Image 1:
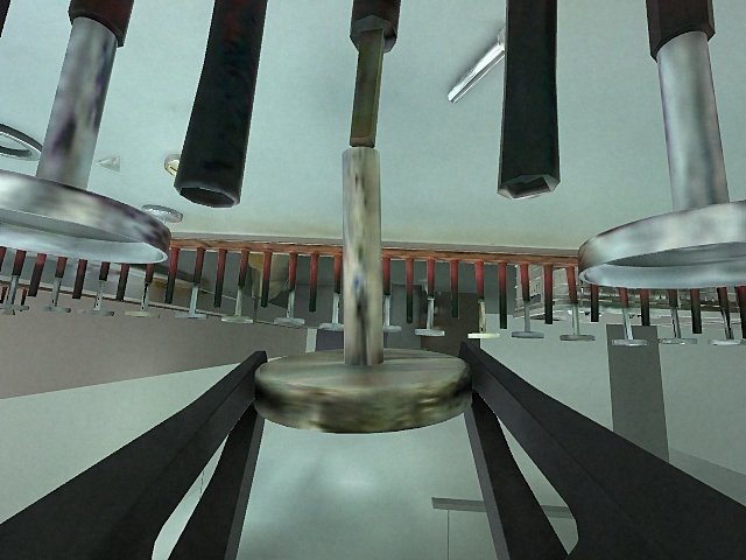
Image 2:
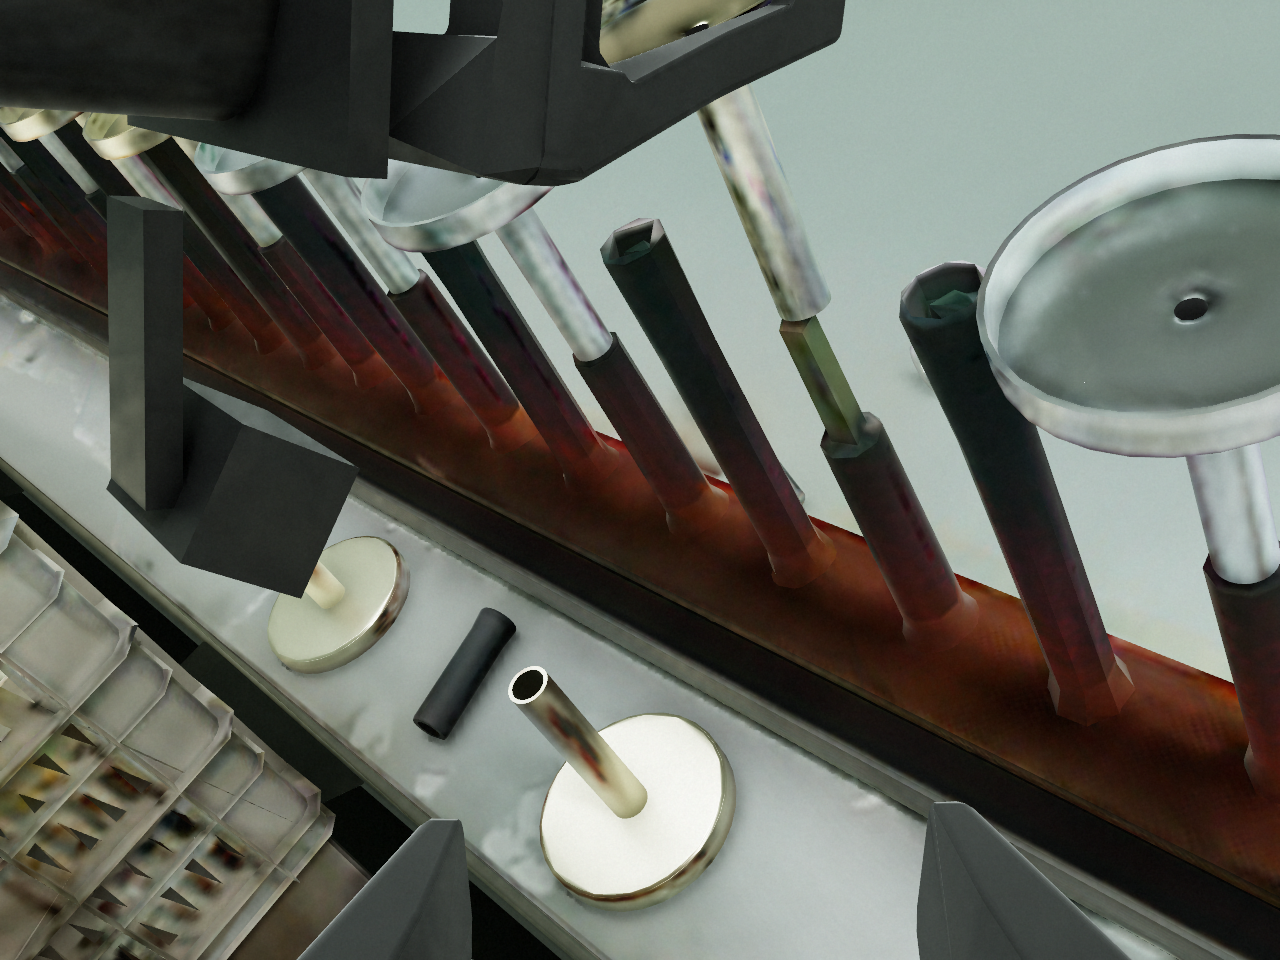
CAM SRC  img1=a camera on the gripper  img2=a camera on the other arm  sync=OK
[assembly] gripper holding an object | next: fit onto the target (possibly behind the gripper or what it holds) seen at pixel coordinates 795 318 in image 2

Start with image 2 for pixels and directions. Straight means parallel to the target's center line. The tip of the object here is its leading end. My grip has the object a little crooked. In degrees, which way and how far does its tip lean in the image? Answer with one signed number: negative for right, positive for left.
3°
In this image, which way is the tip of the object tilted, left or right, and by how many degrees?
Left, 3 degrees
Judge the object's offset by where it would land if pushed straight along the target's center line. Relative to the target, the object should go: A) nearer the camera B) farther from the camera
A
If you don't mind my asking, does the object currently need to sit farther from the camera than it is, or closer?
closer
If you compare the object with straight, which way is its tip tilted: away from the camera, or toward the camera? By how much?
Toward the camera, 7 degrees
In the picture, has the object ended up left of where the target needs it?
No
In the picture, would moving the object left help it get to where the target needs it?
Yes
